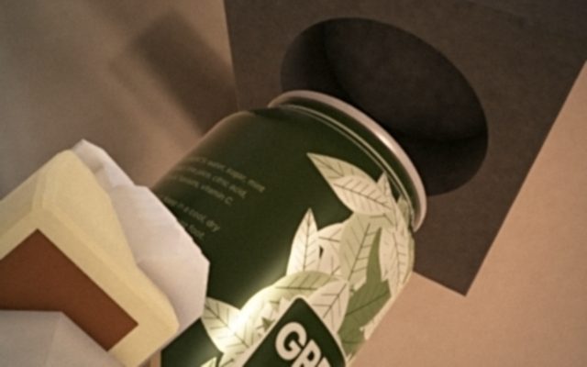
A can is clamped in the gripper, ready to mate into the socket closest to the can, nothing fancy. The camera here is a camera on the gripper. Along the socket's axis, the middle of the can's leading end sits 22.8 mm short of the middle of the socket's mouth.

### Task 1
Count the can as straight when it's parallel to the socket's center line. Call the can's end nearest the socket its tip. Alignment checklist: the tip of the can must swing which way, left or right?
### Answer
left
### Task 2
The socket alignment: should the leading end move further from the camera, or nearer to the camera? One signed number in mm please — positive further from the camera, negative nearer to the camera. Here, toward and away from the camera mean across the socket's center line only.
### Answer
0
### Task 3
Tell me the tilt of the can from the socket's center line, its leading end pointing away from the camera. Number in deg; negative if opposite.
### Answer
-4.5
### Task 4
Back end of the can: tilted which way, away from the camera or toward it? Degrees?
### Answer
Away from the camera, 4.5°
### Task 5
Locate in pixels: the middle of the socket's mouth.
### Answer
(375, 117)
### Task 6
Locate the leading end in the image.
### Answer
(342, 166)
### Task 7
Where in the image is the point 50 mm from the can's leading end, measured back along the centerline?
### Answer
(228, 298)
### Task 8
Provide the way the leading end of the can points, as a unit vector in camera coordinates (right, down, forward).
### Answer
[0.60, -0.67, 0.44]
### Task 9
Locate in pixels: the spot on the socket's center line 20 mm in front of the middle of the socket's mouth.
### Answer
(346, 160)
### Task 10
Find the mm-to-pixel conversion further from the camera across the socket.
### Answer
2.2
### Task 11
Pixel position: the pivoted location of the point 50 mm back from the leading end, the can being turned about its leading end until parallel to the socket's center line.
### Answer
(245, 306)
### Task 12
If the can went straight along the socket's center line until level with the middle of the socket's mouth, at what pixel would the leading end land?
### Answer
(376, 117)
